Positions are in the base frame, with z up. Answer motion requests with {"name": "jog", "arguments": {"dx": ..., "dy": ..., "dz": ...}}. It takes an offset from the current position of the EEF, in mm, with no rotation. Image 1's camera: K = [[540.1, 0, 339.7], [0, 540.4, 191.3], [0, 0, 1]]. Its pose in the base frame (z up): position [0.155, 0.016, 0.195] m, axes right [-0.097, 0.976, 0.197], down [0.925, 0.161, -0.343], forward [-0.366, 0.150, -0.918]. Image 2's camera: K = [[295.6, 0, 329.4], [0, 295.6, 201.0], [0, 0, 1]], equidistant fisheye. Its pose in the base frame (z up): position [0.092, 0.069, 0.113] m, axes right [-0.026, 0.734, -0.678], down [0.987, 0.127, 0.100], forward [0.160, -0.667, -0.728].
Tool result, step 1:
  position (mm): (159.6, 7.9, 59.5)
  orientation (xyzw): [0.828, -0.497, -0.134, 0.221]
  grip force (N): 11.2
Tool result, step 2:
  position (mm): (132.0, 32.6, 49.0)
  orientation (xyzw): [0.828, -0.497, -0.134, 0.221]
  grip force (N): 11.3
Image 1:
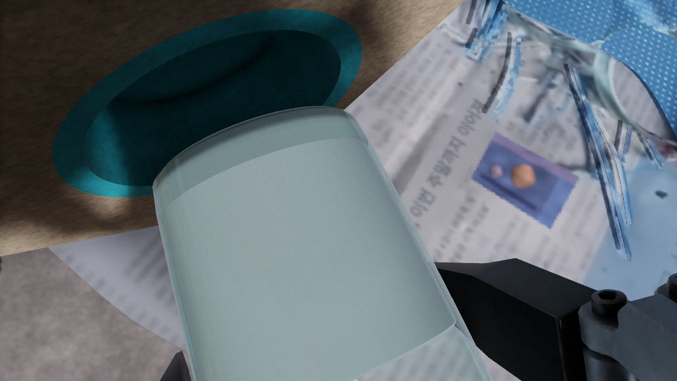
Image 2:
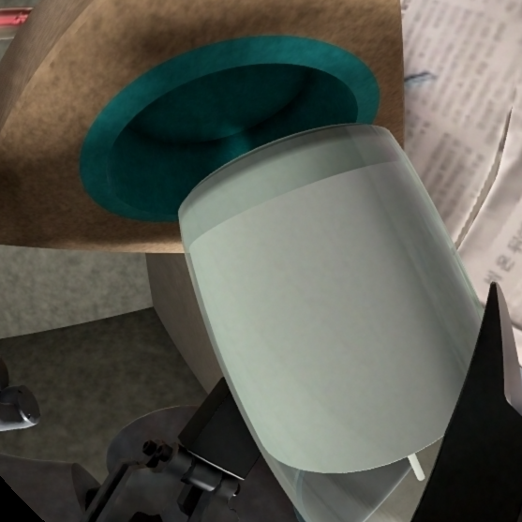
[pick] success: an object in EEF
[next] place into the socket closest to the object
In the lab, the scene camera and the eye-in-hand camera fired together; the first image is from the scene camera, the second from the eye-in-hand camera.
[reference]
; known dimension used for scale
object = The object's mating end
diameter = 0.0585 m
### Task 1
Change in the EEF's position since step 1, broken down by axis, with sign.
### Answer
(-27.6, 24.7, -10.5)
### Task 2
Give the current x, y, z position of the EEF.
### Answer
(132.0, 32.6, 49.0)
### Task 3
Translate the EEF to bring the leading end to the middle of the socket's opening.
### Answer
{"name": "jog", "arguments": {"dx": -4.0, "dy": -9.3, "dz": 7.8}}
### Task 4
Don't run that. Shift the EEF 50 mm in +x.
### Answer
{"name": "jog", "arguments": {"dx": 50.0, "dy": 0.0, "dz": 0.0}}
